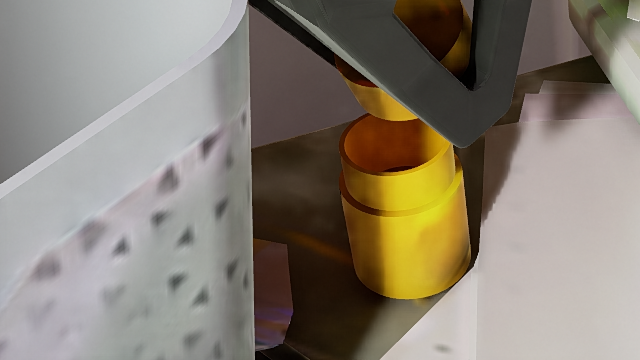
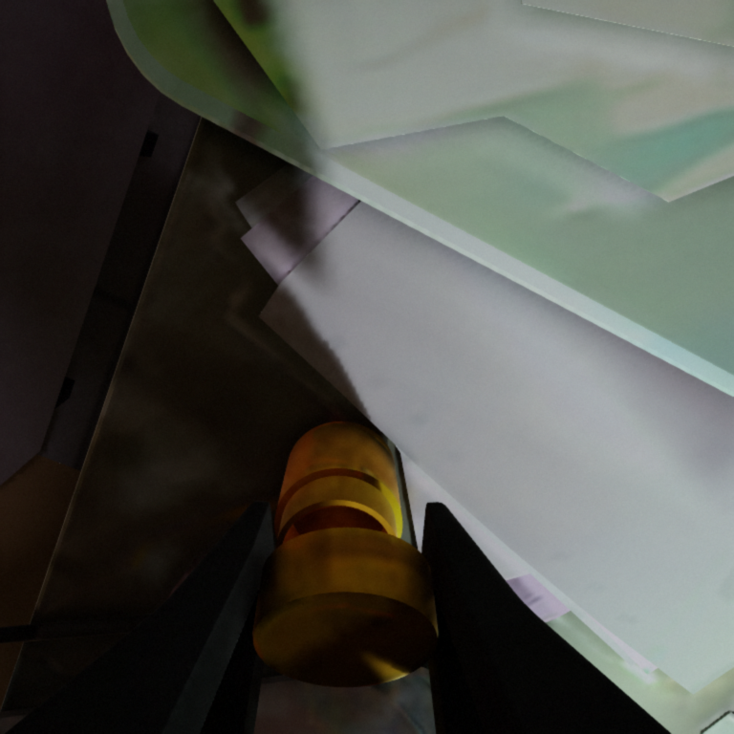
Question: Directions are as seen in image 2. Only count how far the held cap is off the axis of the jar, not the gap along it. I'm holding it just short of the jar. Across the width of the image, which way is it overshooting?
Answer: To the right.

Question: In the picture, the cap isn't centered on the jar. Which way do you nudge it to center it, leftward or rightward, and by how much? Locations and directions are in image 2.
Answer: Leftward, 2 mm

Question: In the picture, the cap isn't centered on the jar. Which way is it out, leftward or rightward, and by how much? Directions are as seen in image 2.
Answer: Rightward, 2 mm

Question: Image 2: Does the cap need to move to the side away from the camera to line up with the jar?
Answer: Yes

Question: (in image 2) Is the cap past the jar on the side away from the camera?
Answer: No

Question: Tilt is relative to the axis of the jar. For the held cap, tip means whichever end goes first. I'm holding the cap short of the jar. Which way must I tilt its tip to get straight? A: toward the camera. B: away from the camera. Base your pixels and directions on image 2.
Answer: B

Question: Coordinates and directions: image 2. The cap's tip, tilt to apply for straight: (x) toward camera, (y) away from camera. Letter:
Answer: y
